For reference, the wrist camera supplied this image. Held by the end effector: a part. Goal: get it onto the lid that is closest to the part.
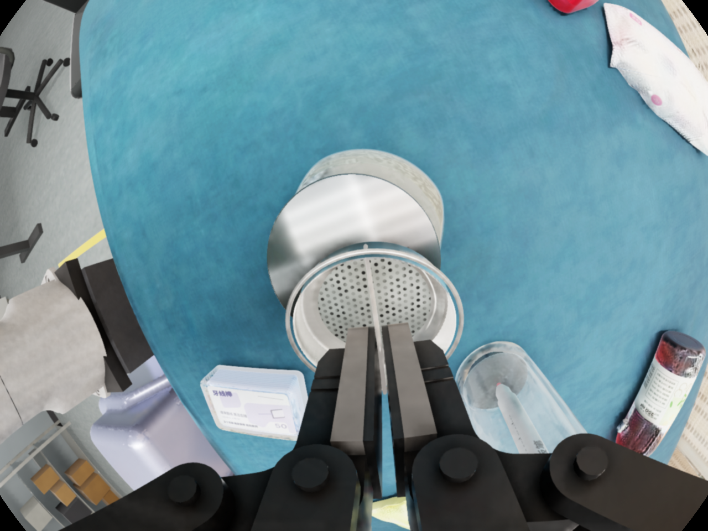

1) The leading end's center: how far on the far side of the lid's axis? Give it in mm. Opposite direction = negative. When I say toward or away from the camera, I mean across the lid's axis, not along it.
8.4
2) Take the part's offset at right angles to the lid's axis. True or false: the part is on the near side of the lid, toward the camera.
False
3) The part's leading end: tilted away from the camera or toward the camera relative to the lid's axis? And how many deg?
11.9° toward
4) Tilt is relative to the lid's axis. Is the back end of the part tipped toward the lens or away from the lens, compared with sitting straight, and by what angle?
Away from the lens, 11.9°
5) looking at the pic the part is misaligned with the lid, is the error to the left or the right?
to the right
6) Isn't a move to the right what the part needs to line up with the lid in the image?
No
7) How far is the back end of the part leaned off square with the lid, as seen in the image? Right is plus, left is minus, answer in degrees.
5.2°
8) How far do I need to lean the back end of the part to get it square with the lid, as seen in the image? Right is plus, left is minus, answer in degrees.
-5.2°
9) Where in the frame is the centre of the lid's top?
(351, 264)
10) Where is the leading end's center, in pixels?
(374, 306)
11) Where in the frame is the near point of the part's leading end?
(393, 244)
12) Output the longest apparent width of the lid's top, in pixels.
175
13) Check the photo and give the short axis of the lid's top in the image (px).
169
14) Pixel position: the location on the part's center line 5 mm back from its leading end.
(374, 315)
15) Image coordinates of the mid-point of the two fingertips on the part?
(381, 370)
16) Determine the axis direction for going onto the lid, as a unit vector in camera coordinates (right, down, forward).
[0.10, -0.23, 0.97]
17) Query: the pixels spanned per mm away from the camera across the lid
2.8
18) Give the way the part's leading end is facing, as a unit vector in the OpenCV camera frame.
[0.05, -0.44, 0.90]
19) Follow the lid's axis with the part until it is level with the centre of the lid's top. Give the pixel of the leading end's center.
(375, 293)
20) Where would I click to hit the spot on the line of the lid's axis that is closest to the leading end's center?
(346, 273)
